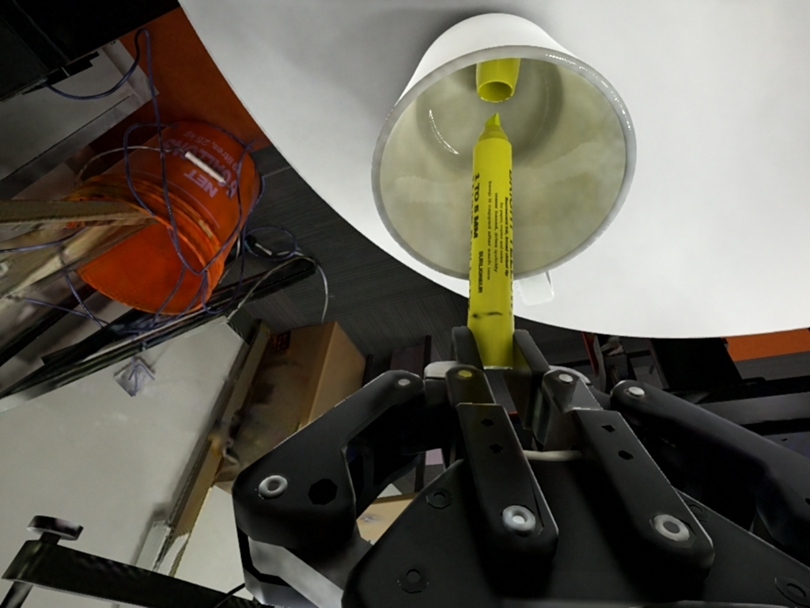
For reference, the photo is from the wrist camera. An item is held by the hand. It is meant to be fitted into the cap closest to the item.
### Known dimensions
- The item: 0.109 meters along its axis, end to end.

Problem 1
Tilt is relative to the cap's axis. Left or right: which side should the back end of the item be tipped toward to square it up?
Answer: Left
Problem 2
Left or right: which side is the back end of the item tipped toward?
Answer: Right
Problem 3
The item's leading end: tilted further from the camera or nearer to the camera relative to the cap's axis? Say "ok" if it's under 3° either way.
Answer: further
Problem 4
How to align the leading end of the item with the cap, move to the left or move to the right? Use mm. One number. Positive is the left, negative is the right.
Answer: 0.2
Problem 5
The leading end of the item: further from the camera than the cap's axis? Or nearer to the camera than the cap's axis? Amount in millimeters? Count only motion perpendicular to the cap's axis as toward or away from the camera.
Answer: nearer, 2.0 mm
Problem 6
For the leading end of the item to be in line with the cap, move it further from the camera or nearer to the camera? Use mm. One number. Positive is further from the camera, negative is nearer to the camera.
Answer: 2.0
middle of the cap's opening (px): (495, 91)
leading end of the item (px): (493, 114)
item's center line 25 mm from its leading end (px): (493, 167)
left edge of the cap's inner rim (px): (478, 91)
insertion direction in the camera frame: [0.11, -0.99, 0.09]
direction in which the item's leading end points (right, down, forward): [0.05, -0.98, 0.18]
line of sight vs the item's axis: 55°
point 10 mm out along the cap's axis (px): (493, 113)
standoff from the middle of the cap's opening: 11.8 mm
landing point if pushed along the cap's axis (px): (496, 89)
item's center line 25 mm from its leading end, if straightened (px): (488, 169)
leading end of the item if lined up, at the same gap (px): (492, 117)
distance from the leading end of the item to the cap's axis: 2.0 mm
